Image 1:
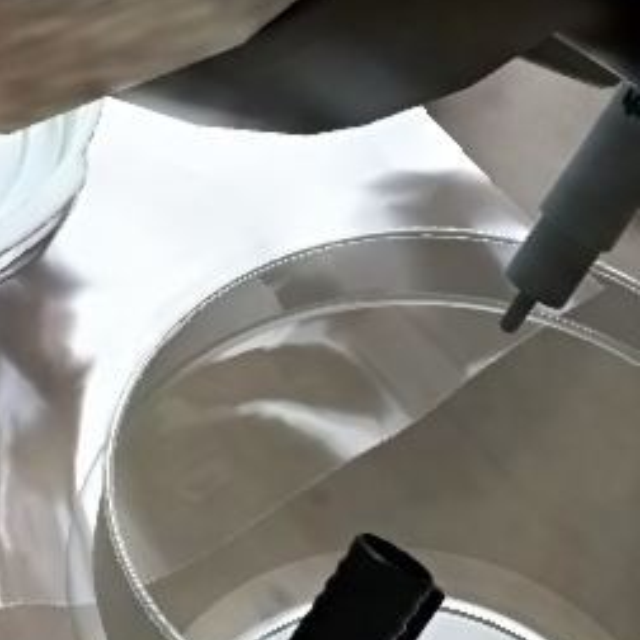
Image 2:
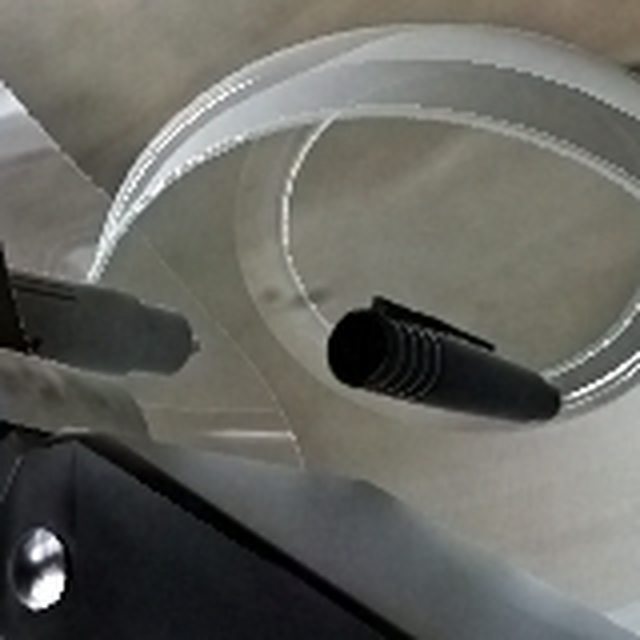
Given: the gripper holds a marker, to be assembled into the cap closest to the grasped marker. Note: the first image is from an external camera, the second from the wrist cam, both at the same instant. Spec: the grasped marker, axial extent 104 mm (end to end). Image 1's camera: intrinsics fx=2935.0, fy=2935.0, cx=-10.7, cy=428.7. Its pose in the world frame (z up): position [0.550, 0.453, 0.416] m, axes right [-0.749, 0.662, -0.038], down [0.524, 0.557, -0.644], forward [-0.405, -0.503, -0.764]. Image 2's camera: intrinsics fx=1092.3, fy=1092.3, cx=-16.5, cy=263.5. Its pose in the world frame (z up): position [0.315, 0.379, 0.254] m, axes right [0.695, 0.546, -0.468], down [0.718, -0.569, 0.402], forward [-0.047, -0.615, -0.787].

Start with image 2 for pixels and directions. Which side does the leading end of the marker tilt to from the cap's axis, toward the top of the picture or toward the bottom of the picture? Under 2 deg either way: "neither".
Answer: Up
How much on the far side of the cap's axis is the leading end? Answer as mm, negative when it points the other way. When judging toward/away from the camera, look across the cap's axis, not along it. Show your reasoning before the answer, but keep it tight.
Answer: Image 2: leading end at [197, 347], cap at [357, 347]
Image 1: leading end at [504, 331], cap at [397, 557]
Let g be the gap along the axis, d the offset away from image 2's camera, and s the offset downward in image 2
s ≈ 6.2 mm
In image 2 it looks 19.6 mm out along the axis: 0.64 g + 0.77 d - 0.02 s = 19.6
In image 1 it looks 32.4 mm out along the axis: 0.98 g + 0.19 d - 0.08 s = 32.4
Solving: g = 34.1 mm, d = -2.7 mm
=> -2.7
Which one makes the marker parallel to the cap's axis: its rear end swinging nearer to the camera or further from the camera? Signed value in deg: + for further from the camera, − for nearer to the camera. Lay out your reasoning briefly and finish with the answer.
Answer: If it were straight, the marker would be seen about 47° from end-on
It's seen about 37° from end-on
Its rear end leans 47 - 37 = 10° nearer to the camera, so its leading end points further from the camera
=> 10
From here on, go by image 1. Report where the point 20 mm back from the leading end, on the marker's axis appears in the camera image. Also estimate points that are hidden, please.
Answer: [588, 208]
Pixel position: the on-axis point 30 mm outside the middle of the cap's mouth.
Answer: [519, 373]
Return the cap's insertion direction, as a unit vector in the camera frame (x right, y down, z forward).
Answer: [-0.51, 0.83, 0.25]
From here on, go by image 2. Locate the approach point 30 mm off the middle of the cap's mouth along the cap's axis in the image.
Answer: [218, 306]
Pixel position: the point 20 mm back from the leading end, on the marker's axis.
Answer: [98, 330]
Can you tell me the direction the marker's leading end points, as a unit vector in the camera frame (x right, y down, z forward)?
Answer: [0.74, 0.15, 0.65]
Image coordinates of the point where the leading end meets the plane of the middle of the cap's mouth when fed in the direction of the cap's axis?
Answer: [360, 390]
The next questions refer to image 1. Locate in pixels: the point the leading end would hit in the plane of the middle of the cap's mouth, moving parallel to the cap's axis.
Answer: [363, 544]
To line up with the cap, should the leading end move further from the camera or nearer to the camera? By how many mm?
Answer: 4.8 mm further
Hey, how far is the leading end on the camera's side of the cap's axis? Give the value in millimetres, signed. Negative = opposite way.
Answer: 4.8
